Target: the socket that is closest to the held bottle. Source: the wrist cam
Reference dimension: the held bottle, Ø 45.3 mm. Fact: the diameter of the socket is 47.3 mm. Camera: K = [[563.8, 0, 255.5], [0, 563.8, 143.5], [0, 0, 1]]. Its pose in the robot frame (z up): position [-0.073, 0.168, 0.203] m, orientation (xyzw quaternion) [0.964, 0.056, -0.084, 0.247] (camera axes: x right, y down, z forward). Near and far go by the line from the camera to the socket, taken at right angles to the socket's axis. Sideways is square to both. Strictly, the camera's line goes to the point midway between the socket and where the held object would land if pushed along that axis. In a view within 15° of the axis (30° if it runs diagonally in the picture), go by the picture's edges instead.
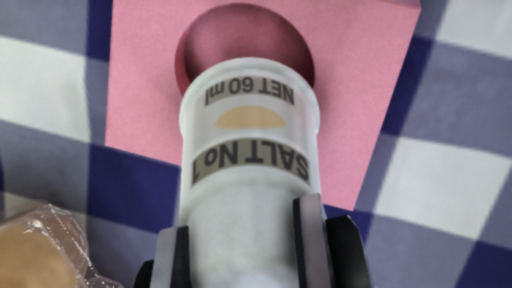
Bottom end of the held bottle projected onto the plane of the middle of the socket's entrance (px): (254, 107)

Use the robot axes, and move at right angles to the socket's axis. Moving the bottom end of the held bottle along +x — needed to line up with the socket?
No
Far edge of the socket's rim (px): (215, 129)
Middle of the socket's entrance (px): (243, 74)

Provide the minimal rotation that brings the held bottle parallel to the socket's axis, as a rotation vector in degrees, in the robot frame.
[-8, -12, 0]

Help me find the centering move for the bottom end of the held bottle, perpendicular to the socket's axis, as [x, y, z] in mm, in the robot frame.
[-4.6, 11.5, 0.0]

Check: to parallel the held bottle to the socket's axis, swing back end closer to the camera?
Yes

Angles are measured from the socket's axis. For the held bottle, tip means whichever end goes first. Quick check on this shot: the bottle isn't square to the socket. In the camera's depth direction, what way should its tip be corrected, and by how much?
Away from the camera, 3°

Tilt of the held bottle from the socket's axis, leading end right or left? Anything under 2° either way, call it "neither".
Left

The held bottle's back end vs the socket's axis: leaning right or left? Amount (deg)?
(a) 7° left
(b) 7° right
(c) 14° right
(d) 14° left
c
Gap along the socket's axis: 8.2 mm
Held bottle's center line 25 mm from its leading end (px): (250, 166)
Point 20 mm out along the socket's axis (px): (229, 98)
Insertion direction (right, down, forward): [0.19, -0.47, 0.86]
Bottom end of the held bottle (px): (249, 117)

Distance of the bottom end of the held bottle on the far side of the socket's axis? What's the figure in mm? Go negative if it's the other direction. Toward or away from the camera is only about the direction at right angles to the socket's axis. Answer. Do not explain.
9.0

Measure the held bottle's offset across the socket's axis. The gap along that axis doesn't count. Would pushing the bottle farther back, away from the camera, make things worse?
Yes
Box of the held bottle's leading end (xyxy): [179, 56, 318, 171]
